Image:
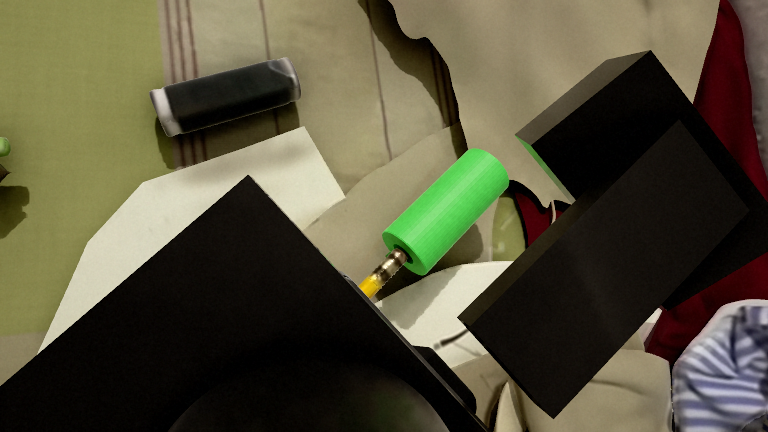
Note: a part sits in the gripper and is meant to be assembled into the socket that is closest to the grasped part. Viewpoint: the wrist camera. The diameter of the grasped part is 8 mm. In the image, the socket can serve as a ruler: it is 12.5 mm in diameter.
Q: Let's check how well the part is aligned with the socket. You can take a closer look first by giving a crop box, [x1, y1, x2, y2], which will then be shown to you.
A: [340, 200, 440, 300]
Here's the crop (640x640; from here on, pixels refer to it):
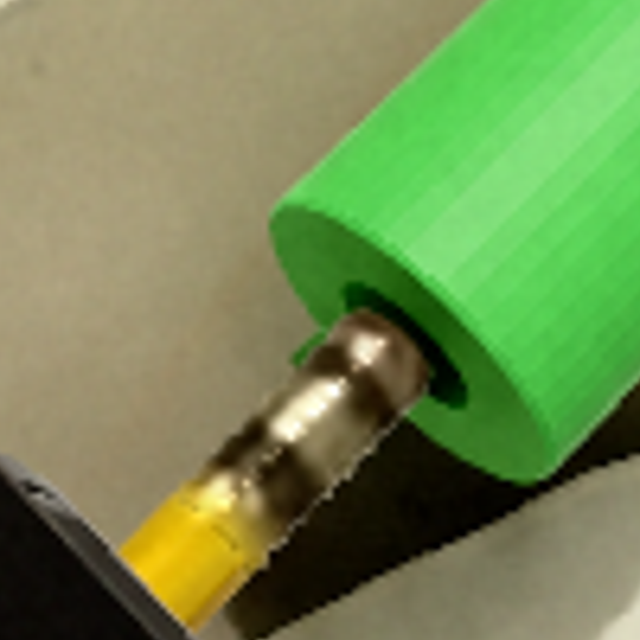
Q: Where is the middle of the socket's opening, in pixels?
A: (404, 345)
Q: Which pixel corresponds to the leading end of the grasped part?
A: (393, 345)
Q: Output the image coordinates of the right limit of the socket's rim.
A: (466, 407)
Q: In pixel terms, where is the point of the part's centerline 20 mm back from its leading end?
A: (199, 547)
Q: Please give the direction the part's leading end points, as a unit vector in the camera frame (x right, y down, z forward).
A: [0.67, -0.65, 0.35]
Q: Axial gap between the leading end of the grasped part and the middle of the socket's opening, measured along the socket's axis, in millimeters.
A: 2.7 mm
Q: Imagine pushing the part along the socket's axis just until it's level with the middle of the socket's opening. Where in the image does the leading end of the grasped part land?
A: (419, 319)
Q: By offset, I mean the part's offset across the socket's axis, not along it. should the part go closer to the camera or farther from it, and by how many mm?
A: farther from the camera, 7.0 mm
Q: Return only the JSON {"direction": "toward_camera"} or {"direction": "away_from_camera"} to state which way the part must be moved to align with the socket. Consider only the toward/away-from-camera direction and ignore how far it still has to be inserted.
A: {"direction": "away_from_camera"}
